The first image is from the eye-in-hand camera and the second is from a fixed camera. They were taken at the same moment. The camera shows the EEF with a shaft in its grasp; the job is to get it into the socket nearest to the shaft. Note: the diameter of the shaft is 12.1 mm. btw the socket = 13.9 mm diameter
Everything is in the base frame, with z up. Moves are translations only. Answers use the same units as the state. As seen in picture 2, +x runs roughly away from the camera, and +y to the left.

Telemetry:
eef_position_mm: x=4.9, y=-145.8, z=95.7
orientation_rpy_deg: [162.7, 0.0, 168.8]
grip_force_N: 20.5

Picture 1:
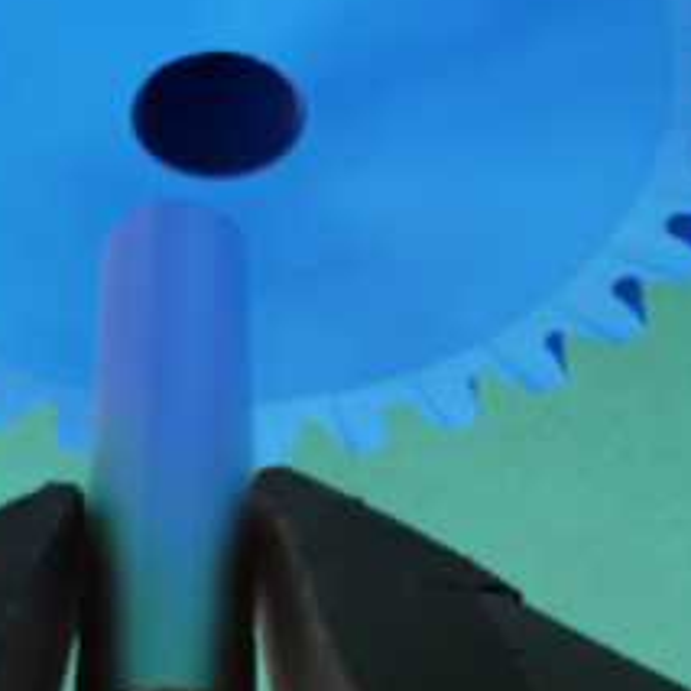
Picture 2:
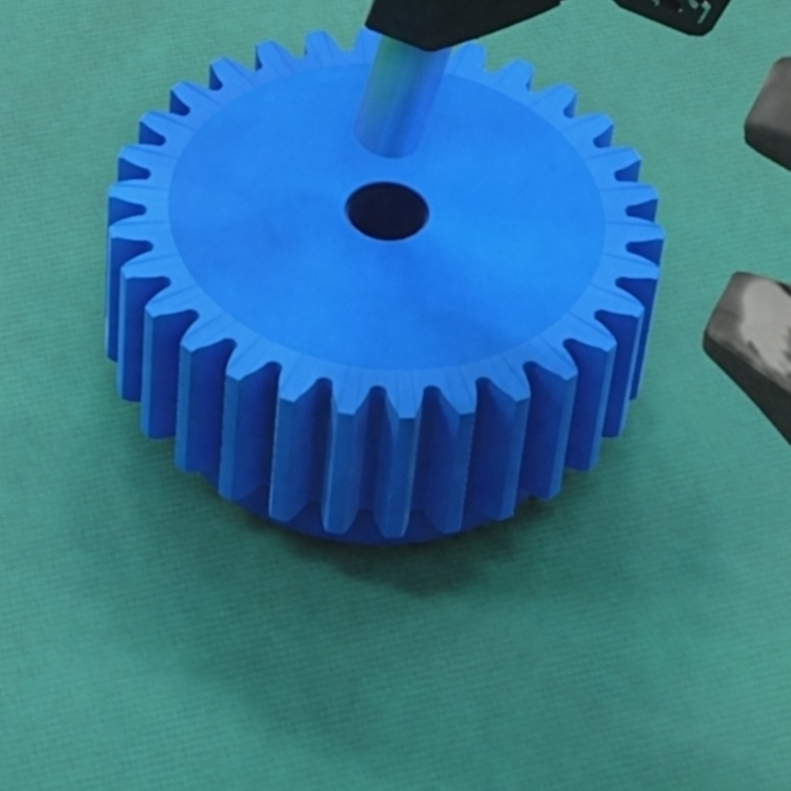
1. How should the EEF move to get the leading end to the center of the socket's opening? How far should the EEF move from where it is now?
x=-3.7, y=-1.0, z=-14.8
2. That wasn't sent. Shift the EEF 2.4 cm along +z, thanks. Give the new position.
x=4.9, y=-145.8, z=119.7
